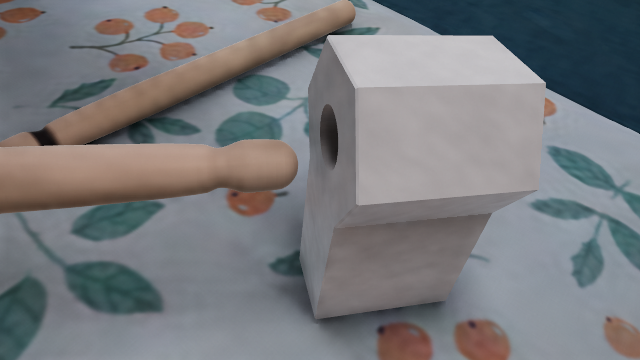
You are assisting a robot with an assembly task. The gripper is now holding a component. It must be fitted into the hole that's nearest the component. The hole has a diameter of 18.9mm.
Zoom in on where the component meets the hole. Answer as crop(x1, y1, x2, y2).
crop(90, 20, 410, 340)
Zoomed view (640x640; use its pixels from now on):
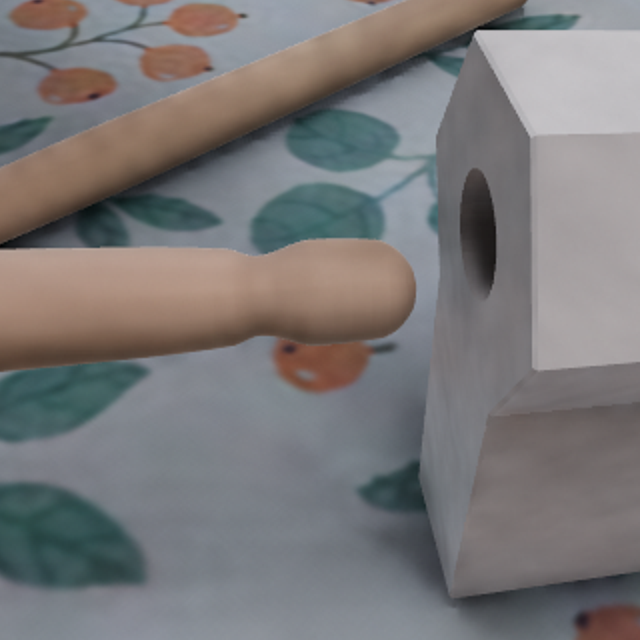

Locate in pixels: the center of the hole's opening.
[477, 235]

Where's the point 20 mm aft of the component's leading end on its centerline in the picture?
[278, 294]

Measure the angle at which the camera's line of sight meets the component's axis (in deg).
77

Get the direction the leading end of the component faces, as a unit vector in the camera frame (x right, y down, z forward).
[0.96, -0.06, 0.27]

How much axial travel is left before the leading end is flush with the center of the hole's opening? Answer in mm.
7.7 mm

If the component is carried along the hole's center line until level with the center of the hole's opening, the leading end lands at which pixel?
[467, 283]

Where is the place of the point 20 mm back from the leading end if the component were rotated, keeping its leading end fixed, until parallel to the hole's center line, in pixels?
[278, 295]

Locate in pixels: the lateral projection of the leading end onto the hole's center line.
[423, 238]

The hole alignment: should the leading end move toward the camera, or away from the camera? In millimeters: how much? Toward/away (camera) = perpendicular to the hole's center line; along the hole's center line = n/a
6.9 mm toward

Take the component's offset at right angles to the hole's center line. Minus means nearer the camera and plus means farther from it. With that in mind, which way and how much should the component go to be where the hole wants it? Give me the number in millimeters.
-6.9 mm
